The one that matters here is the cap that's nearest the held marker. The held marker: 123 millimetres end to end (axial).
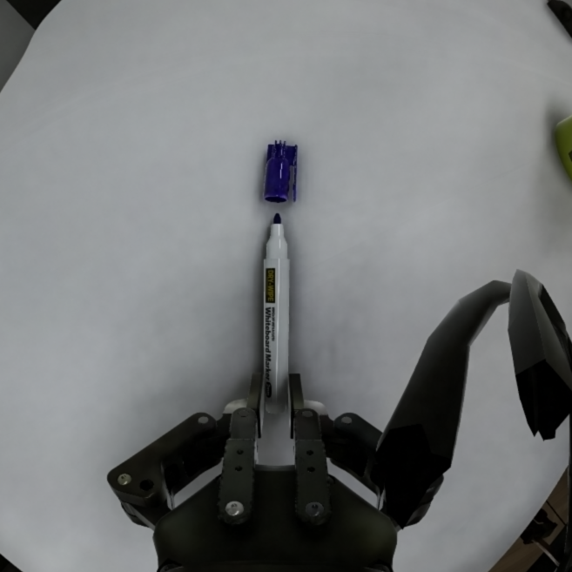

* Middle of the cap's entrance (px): [275, 199]
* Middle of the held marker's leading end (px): [277, 212]
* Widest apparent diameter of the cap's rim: 21 px
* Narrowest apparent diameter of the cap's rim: 6 px
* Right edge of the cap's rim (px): [286, 200]
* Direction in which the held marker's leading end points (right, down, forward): [0.01, -1.00, -0.04]
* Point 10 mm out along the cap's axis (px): [274, 215]
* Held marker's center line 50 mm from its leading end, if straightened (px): [271, 295]
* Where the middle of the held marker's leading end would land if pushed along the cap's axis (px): [278, 199]

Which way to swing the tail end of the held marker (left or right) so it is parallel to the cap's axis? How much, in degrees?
Left, 3.7°

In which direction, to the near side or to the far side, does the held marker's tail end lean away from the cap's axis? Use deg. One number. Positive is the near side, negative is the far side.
+0.4

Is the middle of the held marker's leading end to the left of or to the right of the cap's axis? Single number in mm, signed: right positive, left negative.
+1.7

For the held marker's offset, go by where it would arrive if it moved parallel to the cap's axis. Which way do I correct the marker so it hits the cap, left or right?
left
